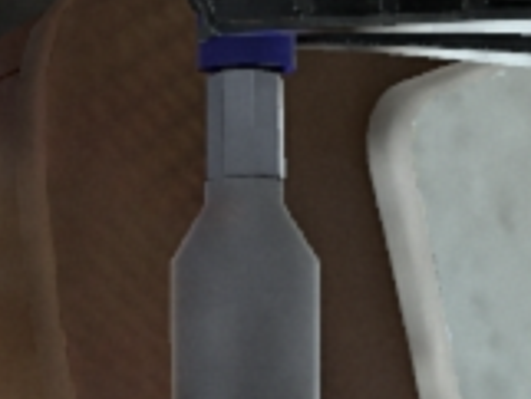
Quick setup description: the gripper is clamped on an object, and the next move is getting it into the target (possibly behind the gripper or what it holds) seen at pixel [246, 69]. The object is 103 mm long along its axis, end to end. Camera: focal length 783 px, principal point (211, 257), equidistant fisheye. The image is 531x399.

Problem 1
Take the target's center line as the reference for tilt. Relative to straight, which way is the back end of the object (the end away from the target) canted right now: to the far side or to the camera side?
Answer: Camera side
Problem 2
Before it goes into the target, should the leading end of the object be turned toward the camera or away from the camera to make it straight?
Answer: toward
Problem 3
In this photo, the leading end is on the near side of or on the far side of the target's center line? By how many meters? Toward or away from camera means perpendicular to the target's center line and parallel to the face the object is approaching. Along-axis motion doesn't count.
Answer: Can't tell exactly from this view: probably between 0.0070 m to the near side and 0.0130 m to the far side. I'd look again from closer, or from another side.
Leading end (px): (245, 79)
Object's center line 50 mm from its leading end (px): (247, 360)
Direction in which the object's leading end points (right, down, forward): [-0.01, -1.00, 0.03]
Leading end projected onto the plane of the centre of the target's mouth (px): (244, 68)
